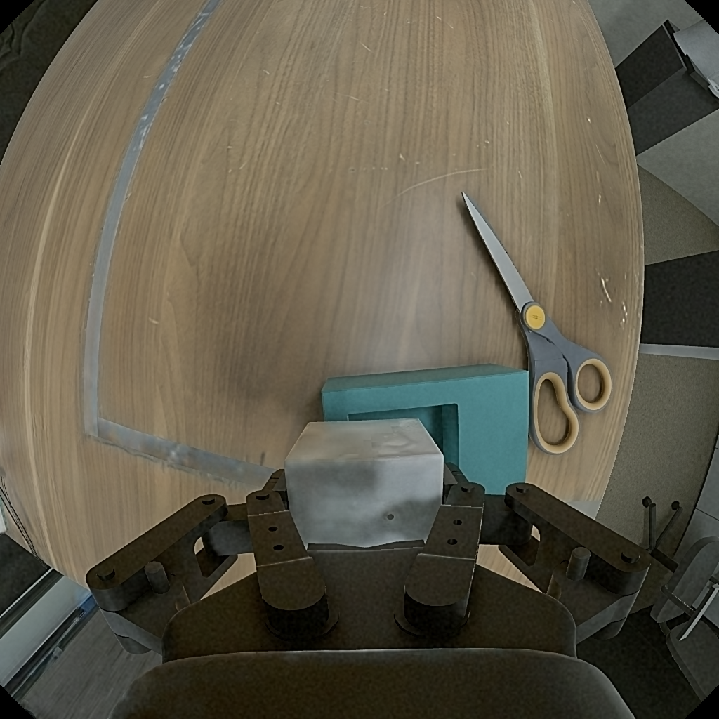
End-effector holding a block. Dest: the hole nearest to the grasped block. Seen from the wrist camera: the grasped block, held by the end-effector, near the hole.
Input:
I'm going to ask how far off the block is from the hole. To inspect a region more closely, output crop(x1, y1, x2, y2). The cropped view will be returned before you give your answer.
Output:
crop(190, 290, 510, 610)
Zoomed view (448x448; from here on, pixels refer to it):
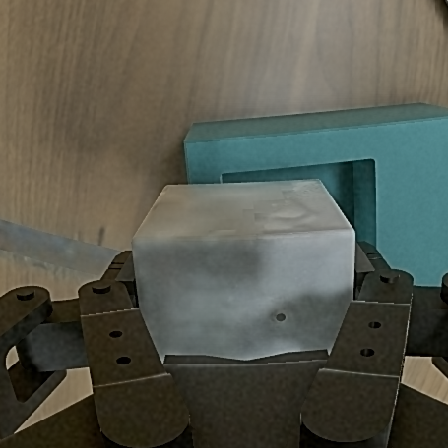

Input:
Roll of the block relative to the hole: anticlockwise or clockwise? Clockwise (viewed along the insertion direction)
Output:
Clockwise
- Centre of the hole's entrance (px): (303, 240)
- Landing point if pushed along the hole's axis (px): (244, 245)
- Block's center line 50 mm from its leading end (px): (246, 327)

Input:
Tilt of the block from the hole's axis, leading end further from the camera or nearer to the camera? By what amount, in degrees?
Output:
Further, 1 degree
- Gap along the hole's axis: 7 mm
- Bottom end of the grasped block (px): (245, 253)
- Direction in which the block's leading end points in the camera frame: [0.01, -0.07, 1.00]
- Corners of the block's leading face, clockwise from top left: (164, 183), (320, 177), (319, 313), (176, 318)
